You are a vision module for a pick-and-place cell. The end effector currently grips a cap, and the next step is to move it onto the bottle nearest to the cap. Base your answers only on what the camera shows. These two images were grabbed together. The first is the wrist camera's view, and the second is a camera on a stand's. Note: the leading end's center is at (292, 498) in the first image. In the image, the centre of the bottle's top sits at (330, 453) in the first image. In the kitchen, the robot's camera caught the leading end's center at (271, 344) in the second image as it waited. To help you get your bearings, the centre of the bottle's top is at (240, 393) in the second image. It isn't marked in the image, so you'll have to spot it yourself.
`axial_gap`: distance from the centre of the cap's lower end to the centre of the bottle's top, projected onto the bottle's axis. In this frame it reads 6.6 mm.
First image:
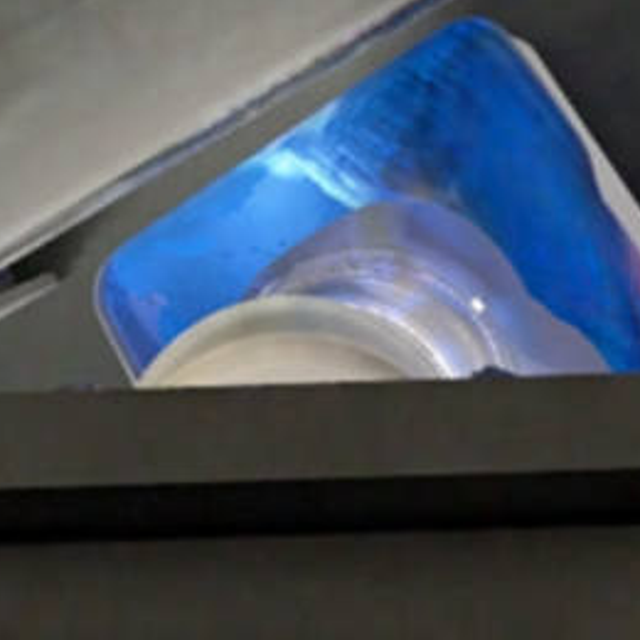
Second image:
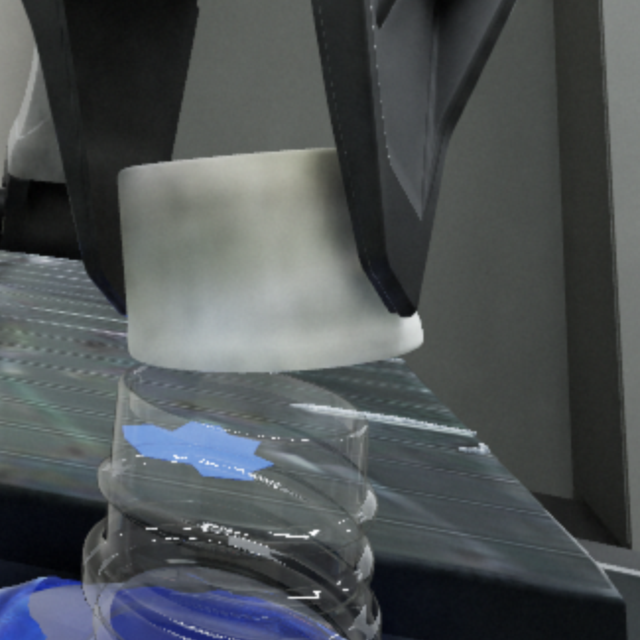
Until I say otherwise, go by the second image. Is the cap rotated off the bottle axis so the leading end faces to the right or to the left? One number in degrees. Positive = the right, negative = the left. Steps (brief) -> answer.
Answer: Leading end at (271, 344)
20 mm back along its center line: (248, 196)
If it were straight, that would be at (276, 197)
The difference has a component of 27.7 px to the left
At about 6.99 px/mm, that's 27.7 / 6.99 = 4.0 mm
Its tail end leans asin(4.0 / 20) = 12° that way, so its leading end points to the right
Answer: 12
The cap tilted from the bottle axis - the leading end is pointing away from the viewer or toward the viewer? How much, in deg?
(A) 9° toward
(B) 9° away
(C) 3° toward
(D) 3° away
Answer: C
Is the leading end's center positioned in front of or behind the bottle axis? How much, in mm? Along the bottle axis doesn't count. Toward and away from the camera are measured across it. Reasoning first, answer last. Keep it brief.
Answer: The second image: leading end at (271, 344), bottle at (240, 393)
The first image: leading end at (292, 498), bottle at (330, 453)
Let g be the gap along the axis, d the offset away from the second image's camera, and s the offset to the right in the second image
s ≈ 4.0 mm
In the second image it looks 6.7 mm out along the axis: 0.97 g + 0.25 d = 6.7
In the first image it looks -0.7 mm across the axis (right is positive): 0.87 d - 0.5 s = -0.7
Solving: g = 6.5 mm, d = 1.5 mm
Answer: 1.5 mm behind
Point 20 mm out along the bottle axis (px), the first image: (296, 505)
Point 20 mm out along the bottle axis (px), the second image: (246, 242)
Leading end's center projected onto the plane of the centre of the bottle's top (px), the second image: (269, 395)
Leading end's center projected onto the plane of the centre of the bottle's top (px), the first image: (303, 481)
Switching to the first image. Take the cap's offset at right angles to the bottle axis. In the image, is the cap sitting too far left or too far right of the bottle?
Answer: Left
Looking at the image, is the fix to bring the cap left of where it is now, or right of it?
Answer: The fix is to bring it right.
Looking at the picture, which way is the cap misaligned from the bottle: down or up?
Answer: Down
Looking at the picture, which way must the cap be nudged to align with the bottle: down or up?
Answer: Up
